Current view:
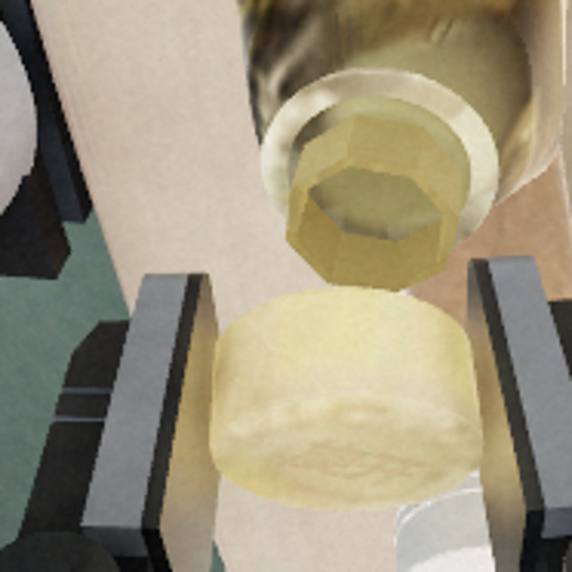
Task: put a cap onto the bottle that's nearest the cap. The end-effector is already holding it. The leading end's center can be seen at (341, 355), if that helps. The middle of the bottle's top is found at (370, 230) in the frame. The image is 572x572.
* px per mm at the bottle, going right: 7.2
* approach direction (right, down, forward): [0.14, -0.55, 0.82]

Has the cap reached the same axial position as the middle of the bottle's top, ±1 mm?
no
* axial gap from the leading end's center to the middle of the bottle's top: 26.9 mm
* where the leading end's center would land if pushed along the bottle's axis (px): (370, 211)

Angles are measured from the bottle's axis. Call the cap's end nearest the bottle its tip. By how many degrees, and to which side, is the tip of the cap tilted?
10° to the left

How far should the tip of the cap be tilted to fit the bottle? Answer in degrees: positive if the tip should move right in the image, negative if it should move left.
+10°

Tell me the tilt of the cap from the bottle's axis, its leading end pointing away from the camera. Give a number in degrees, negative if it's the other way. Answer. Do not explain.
-11

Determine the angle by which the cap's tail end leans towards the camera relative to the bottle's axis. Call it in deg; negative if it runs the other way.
-11

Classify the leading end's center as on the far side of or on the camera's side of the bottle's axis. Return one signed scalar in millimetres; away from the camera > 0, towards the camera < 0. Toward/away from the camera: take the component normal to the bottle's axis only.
-3.3
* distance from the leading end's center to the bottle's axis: 3.3 mm
